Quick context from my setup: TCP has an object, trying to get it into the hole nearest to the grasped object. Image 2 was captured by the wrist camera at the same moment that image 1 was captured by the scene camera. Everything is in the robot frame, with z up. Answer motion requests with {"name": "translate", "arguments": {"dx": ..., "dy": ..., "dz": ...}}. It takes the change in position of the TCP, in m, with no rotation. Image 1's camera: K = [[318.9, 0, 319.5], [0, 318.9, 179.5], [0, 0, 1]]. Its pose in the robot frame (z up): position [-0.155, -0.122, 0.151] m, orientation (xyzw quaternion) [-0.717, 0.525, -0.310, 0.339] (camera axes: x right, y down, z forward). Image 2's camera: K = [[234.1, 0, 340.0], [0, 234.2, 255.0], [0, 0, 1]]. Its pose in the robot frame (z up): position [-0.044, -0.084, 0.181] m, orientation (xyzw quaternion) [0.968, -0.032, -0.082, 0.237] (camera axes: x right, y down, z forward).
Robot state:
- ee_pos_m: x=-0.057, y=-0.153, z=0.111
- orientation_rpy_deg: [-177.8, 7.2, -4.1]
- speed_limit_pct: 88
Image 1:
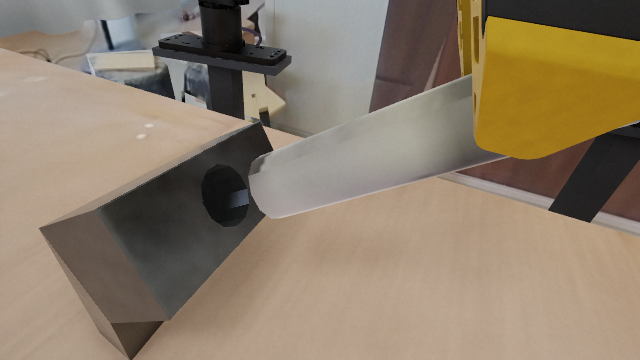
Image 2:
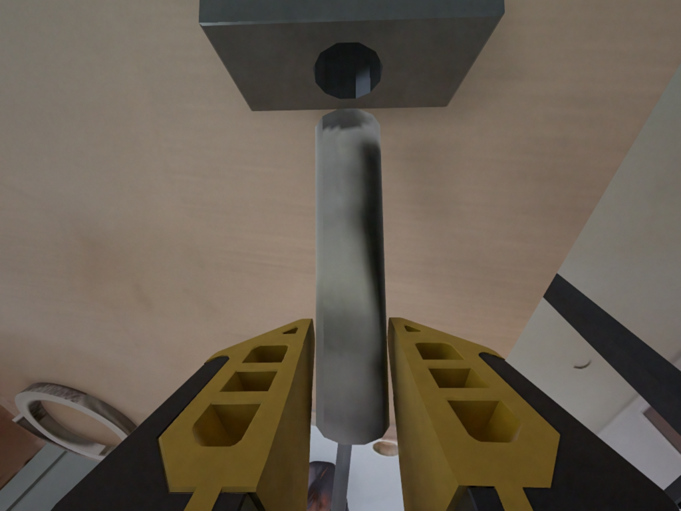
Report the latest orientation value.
[-177.8, 7.2, -4.1]
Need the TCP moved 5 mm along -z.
{"name": "translate", "arguments": {"dx": 0.000, "dy": 0.000, "dz": -0.005}}
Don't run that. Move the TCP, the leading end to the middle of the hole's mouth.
{"name": "translate", "arguments": {"dx": 0.001, "dy": 0.021, "dz": -0.011}}
